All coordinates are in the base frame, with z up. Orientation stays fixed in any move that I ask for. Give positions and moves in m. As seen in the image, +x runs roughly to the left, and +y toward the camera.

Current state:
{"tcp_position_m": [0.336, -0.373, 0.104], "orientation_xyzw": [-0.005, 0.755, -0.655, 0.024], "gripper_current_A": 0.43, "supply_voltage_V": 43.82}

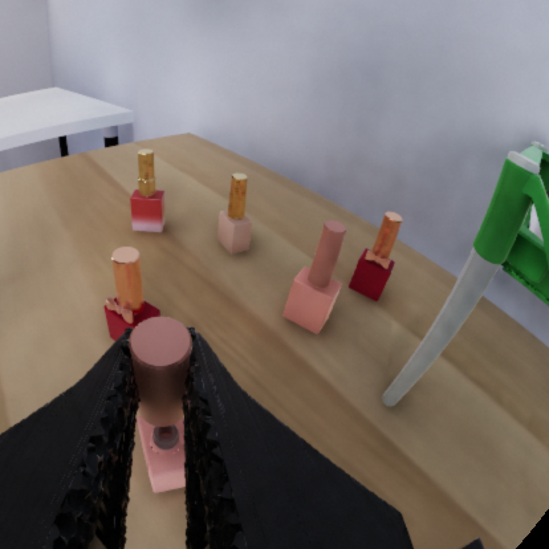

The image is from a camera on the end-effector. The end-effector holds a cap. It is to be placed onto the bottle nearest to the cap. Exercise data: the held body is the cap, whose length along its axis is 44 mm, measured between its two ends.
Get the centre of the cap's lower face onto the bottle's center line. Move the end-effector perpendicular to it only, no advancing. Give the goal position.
[0.335, -0.373, 0.104]
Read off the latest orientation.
[-0.005, 0.755, -0.655, 0.024]
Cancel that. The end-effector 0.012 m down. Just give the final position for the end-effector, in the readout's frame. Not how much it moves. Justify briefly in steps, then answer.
Now at [0.336, -0.373, 0.104]
Move by [0.000, 0.000, -0.012]
x: 0.336 + 0.000 = 0.336
y: -0.373 + 0.000 = -0.373
z: 0.104 - 0.012 = 0.092
Answer: [0.336, -0.373, 0.092]
